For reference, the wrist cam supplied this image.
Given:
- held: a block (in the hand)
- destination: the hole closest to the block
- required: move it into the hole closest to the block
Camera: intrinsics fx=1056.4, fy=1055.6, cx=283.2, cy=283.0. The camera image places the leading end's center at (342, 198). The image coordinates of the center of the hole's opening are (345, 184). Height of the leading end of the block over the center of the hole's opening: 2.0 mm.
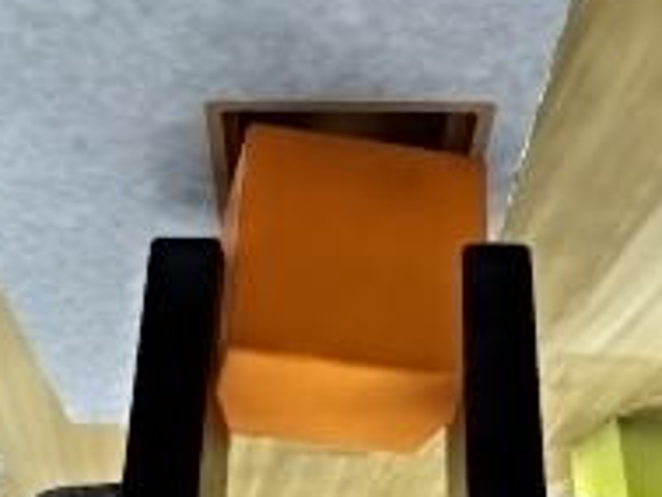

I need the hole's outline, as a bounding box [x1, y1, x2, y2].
[220, 110, 479, 245]

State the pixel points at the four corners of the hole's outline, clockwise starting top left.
(220, 110), (479, 112), (447, 245), (235, 242)

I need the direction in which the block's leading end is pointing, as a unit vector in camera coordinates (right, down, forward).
[0.06, -0.90, 0.43]

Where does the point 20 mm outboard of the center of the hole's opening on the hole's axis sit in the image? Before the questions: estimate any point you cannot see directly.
(345, 338)

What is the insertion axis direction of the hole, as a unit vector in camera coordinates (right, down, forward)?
[0.02, -0.88, 0.47]

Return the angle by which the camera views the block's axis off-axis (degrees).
60°

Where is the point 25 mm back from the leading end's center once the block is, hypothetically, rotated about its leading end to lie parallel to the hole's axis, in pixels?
(343, 398)

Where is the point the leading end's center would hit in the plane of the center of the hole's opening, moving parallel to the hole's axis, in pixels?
(342, 183)

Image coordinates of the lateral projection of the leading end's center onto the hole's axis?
(345, 198)

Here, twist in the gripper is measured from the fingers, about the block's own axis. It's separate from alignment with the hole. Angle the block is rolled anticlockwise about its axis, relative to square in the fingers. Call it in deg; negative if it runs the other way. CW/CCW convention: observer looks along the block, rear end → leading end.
-13

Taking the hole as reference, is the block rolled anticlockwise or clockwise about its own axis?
clockwise

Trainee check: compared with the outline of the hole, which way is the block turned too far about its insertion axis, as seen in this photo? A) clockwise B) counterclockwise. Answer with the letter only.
A

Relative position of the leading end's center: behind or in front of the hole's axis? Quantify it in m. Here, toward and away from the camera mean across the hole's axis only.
in front, 0.0001 m

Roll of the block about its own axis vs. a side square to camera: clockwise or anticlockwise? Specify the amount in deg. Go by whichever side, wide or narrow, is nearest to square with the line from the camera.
clockwise, 12°

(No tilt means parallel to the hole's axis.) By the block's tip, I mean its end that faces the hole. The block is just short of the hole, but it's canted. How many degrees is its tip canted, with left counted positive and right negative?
-2°

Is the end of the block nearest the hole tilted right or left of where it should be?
right

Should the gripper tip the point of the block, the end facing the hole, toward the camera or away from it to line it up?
Away from it

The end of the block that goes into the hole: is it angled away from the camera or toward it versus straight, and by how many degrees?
Toward the camera, 3°
